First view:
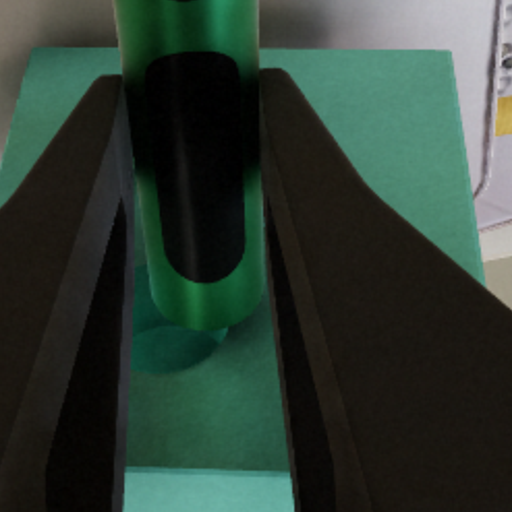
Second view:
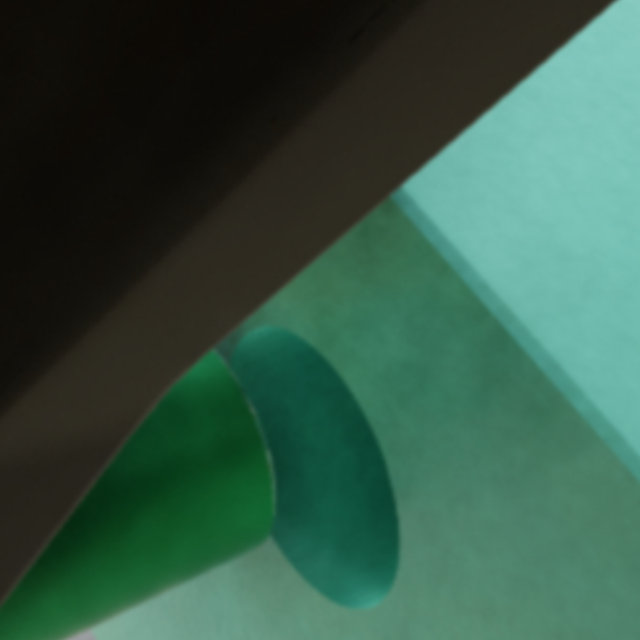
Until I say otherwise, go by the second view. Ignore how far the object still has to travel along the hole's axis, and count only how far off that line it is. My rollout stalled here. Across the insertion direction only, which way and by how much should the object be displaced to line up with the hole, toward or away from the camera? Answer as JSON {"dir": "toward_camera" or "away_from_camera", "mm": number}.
{"dir": "toward_camera", "mm": 5.7}
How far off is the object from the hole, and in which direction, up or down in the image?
4.3 mm up
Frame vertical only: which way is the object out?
Toward the top
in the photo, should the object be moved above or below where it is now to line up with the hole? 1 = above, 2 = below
2
